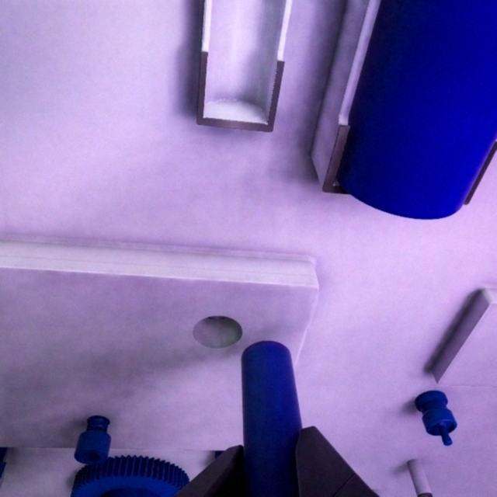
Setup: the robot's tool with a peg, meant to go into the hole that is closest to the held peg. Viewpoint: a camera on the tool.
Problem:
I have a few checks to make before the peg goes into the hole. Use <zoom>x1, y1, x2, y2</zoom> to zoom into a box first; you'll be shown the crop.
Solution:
<zoom>110, 207, 400, 497</zoom>
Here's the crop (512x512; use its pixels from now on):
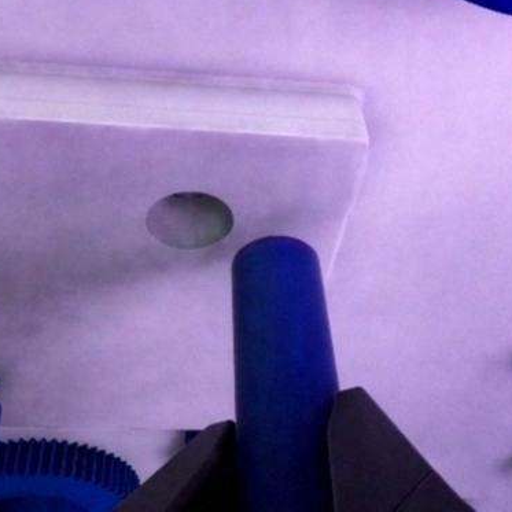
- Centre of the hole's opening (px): (189, 222)
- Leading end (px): (275, 265)
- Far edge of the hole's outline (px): (192, 250)
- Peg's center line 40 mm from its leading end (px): (294, 484)
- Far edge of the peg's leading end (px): (275, 296)
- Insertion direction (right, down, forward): [-0.05, -0.63, 0.78]
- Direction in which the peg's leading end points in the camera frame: [-0.03, -0.54, 0.84]
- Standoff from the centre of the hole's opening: 12.6 mm
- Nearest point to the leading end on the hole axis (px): (189, 276)
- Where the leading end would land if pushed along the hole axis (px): (270, 212)

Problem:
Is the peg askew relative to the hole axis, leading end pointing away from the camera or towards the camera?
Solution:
Away

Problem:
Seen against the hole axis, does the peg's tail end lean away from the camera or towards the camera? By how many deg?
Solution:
Towards, 6°

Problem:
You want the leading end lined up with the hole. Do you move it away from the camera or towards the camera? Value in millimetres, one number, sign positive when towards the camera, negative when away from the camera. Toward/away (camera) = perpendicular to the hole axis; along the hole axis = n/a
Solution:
-1.8
